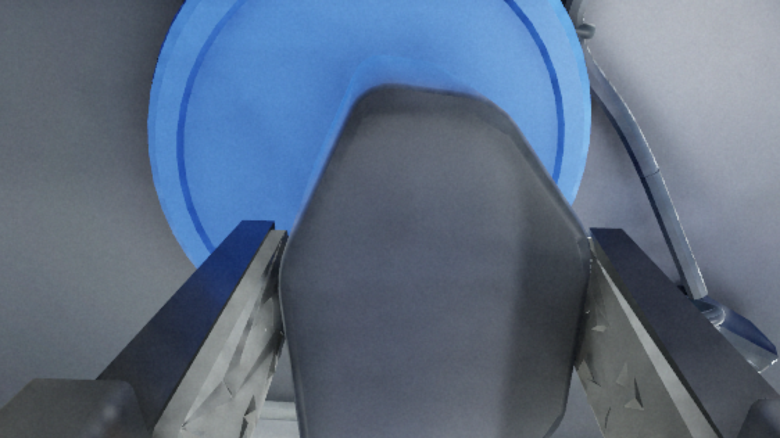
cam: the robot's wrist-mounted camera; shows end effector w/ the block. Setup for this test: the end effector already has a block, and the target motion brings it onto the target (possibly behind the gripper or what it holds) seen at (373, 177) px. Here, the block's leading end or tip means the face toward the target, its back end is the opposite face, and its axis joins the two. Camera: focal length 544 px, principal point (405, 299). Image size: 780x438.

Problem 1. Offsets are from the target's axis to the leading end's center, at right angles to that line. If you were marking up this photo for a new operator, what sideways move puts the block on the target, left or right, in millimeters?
Left, 6.1 mm
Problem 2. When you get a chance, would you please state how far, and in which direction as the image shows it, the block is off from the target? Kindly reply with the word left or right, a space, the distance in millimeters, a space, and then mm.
right 6.1 mm
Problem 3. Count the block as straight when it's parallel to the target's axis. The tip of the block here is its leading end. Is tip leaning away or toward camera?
away
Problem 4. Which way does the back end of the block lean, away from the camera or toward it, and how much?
Toward the camera, 9.7 degrees.
